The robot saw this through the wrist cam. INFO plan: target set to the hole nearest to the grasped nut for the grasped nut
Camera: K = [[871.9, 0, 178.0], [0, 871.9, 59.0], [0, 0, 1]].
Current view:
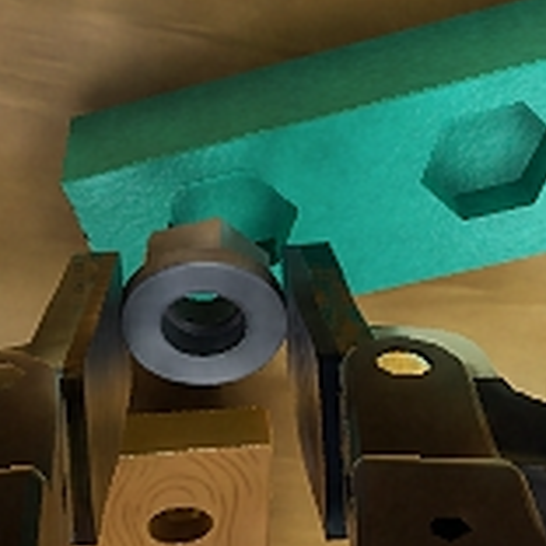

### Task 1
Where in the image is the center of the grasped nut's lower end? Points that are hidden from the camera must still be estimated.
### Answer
(201, 268)
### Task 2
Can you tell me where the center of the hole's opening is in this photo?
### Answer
(229, 226)
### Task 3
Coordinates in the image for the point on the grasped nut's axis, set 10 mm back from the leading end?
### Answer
(203, 316)
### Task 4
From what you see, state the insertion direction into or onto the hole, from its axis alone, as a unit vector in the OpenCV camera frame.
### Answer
[-0.02, -0.49, 0.87]
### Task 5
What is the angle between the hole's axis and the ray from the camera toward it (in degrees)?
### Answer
40
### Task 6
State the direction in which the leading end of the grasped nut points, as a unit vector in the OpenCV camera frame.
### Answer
[0.00, -0.48, 0.88]
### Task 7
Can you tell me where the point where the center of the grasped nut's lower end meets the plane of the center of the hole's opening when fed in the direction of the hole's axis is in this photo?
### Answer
(197, 196)
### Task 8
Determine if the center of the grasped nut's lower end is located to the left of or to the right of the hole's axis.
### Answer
Left
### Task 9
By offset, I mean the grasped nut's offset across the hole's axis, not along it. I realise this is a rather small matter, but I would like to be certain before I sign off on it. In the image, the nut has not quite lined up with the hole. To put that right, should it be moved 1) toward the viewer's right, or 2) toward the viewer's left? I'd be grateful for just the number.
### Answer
1
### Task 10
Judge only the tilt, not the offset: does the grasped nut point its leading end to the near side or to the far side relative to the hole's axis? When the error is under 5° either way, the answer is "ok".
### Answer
ok
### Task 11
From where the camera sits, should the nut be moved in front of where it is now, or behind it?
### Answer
behind
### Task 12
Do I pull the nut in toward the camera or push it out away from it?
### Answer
Push it out away from the camera, 7.1 mm.
